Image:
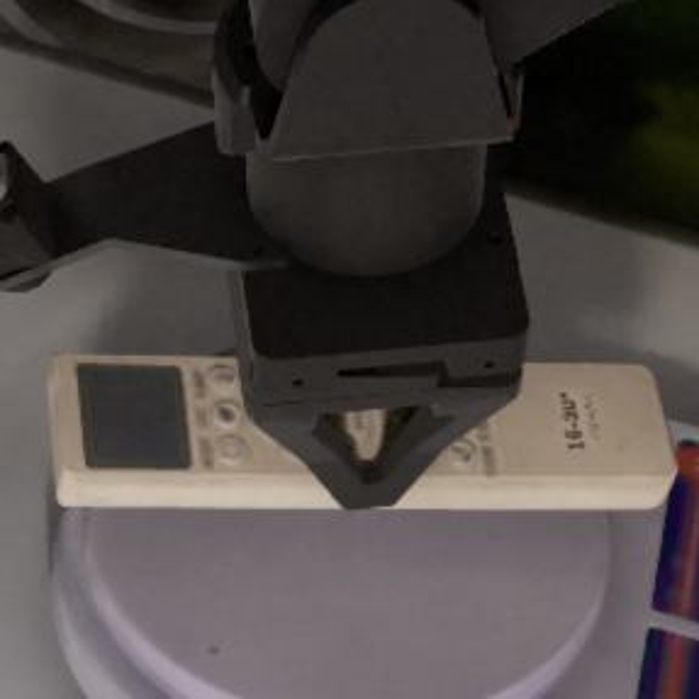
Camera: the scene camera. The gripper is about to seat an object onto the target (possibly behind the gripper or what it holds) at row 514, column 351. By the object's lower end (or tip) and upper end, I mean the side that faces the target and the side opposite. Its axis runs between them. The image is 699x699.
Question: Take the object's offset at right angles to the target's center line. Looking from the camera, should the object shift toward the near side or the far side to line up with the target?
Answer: Far side
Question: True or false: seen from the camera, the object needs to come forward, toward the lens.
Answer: False
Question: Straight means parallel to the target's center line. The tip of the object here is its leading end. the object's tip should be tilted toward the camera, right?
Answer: yes
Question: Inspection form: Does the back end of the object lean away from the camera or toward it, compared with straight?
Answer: The back end leans 4.9° toward the camera.
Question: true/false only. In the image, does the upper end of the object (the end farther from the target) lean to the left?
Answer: false
